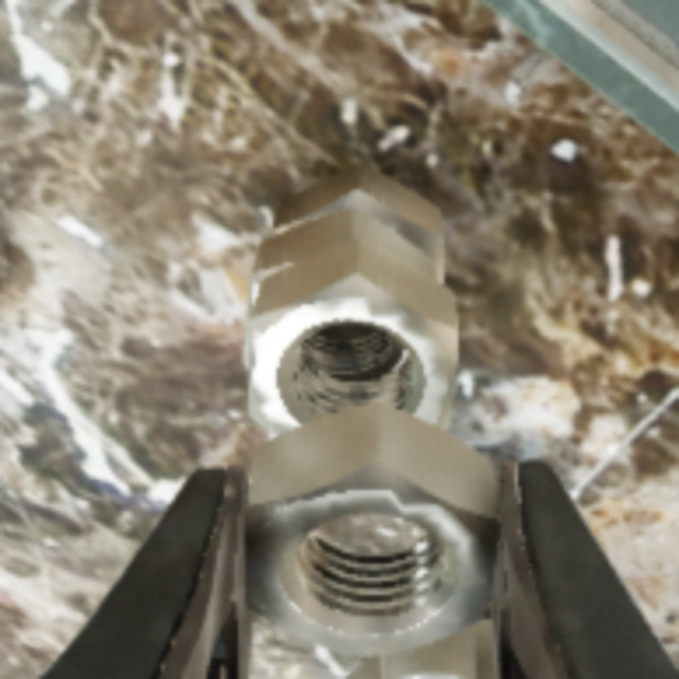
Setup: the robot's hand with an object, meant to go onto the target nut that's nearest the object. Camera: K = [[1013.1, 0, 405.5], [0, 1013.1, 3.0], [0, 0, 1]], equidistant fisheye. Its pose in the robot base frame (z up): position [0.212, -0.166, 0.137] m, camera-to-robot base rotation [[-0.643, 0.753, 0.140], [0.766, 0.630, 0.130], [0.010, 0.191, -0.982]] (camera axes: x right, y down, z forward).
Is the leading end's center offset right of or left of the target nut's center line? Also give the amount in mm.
2.8 mm right

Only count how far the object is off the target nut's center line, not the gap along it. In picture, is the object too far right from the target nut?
Yes

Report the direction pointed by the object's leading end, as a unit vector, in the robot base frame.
[-0.01, -0.01, -1.00]

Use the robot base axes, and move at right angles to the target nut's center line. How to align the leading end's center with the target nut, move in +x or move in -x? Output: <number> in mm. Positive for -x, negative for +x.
3.0

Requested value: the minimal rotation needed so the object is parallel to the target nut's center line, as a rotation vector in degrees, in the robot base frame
[1, 0, 0]

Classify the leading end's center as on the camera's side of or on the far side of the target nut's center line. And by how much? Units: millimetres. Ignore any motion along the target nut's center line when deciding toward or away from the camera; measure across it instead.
5.8 mm to the far side

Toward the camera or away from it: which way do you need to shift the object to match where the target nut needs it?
Toward

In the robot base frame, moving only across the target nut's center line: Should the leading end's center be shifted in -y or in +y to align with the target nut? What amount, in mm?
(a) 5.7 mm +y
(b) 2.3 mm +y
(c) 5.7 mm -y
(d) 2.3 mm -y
c
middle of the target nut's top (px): (350, 382)
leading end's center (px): (370, 497)
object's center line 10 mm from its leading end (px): (369, 560)
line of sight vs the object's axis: 40°
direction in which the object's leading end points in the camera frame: [-0.02, -0.20, 0.98]
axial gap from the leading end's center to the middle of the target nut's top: 13.8 mm
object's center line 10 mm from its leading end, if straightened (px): (368, 559)
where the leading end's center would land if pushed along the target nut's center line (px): (372, 424)
